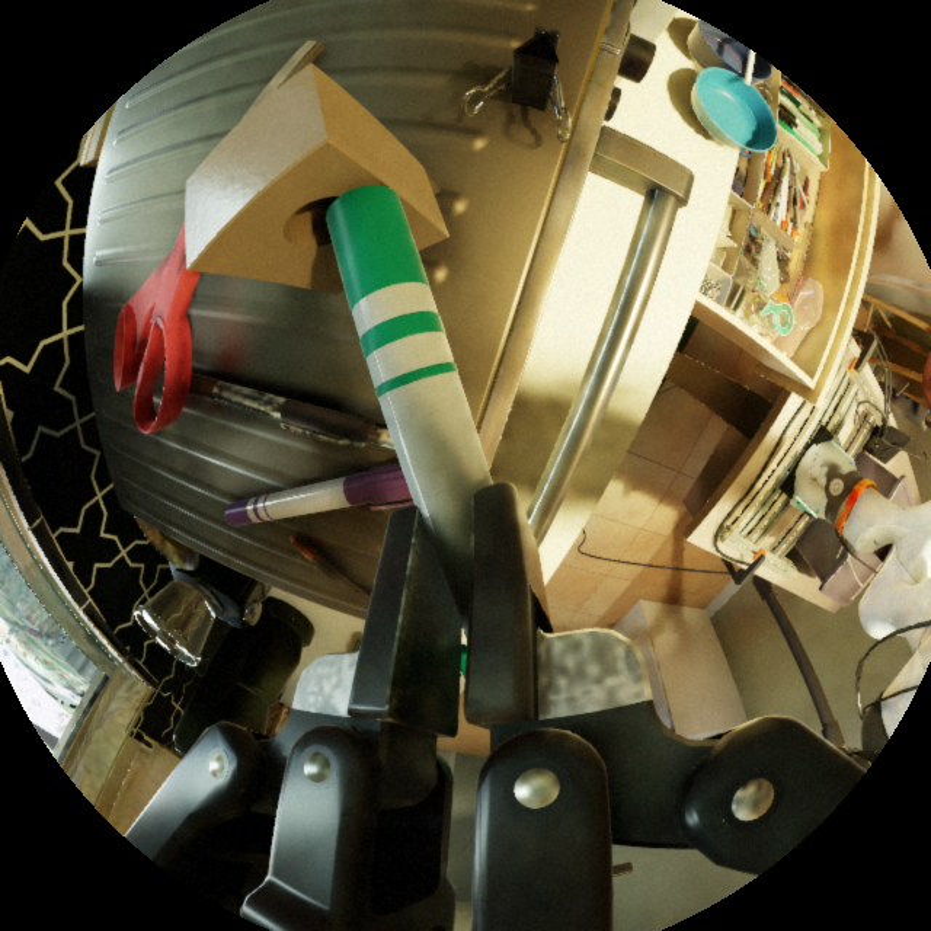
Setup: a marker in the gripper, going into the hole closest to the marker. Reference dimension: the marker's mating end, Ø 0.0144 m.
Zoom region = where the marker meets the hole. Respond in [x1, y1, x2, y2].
[190, 50, 620, 480]
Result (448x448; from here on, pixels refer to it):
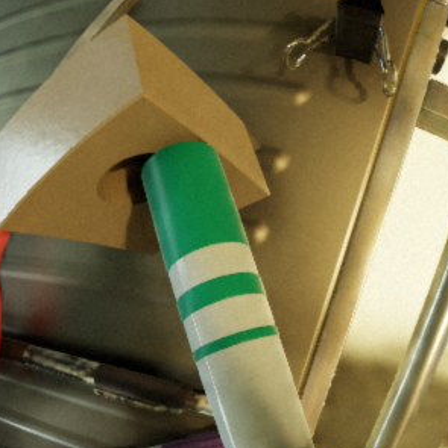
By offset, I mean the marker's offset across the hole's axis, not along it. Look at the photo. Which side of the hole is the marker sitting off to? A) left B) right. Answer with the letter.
B
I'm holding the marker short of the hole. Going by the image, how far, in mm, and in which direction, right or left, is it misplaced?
7.6 mm, right
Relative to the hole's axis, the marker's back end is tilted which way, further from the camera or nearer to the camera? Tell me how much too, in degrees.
Nearer, 1°
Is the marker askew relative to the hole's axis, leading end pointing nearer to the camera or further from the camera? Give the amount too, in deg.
Further, 1°
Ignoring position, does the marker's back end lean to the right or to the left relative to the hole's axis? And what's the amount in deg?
Right, 1°
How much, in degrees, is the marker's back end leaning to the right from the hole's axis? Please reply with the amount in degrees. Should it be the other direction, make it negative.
+1
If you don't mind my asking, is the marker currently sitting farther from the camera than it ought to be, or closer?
closer
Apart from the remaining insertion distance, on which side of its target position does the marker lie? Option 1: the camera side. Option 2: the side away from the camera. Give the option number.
1
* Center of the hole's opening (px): (141, 180)
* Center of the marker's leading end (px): (179, 164)
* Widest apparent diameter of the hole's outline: 91 px
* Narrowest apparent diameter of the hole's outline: 47 px
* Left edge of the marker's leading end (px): (141, 176)
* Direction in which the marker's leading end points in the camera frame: [-0.31, -0.94, -0.16]
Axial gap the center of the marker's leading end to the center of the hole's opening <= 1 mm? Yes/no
Yes
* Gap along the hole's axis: 0.3 mm
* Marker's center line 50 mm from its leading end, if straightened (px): (256, 420)
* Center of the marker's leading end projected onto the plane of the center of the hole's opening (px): (179, 163)
